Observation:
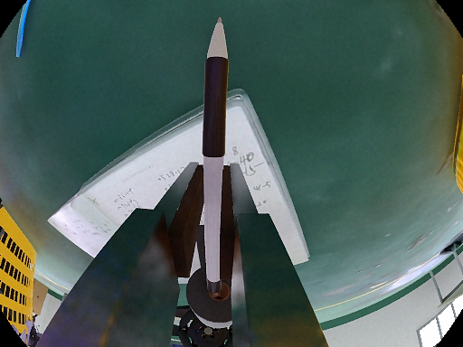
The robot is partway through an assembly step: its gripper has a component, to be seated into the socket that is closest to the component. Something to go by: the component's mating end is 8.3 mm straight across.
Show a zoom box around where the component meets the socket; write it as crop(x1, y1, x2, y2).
crop(150, 230, 250, 330)
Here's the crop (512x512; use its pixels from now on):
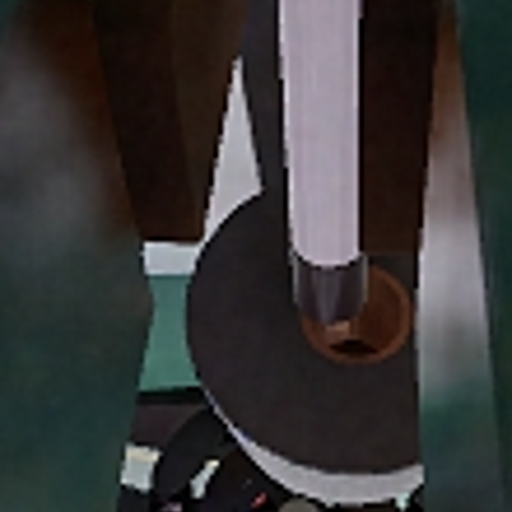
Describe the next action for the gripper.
Tilt the component's tail end 21° to the near side, pivoting on its leading end. Move the component 3.1 mm right. Then push it straight in.
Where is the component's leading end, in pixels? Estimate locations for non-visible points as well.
[330, 302]
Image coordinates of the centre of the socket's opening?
[356, 313]
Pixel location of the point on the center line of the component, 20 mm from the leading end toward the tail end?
[327, 191]
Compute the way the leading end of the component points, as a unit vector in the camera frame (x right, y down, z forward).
[-0.04, 0.96, 0.29]
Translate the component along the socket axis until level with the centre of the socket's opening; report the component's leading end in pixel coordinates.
[330, 317]
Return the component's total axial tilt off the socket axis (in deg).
21
